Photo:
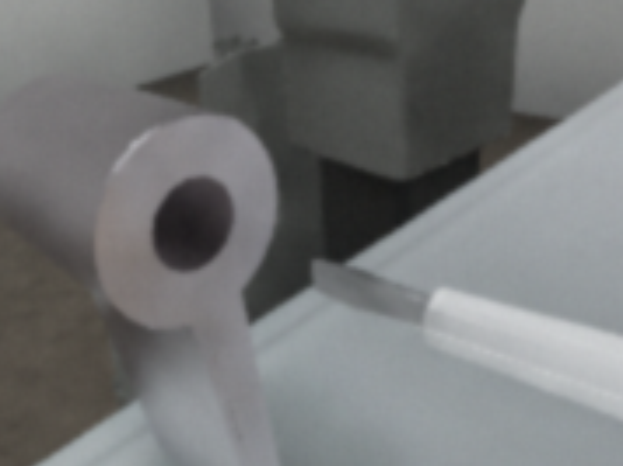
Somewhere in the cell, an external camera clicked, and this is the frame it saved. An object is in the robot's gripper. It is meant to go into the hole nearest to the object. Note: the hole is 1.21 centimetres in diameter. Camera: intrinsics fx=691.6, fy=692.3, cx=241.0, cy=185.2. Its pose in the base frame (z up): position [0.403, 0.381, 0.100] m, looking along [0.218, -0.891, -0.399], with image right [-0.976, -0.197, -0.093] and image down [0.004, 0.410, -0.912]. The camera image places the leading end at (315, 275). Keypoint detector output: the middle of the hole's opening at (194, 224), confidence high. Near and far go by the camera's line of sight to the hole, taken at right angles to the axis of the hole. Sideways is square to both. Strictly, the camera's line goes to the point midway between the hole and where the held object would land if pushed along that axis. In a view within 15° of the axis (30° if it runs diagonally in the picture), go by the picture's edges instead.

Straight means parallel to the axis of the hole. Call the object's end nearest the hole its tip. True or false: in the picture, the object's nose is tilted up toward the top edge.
False

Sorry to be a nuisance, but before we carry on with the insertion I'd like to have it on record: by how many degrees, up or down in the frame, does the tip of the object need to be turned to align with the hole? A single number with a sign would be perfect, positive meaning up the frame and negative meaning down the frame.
+6°
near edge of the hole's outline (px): (158, 206)
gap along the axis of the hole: 13.0 mm

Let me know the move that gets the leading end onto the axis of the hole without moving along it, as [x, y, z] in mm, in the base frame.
[4.5, 5.5, 5.1]

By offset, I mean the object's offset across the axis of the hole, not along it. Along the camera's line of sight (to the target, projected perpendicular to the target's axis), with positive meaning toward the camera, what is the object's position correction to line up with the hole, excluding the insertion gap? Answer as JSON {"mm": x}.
{"mm": 8.7}

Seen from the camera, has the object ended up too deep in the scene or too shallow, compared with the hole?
Too deep
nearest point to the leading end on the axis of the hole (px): (265, 260)

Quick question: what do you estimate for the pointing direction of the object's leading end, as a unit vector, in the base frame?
[0.79, -0.60, -0.11]
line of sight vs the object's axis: 49°
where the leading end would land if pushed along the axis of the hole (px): (244, 240)
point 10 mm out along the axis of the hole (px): (247, 251)
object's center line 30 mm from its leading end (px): (578, 362)

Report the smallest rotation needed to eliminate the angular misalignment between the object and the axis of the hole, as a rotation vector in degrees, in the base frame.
[-4, -5, -2]
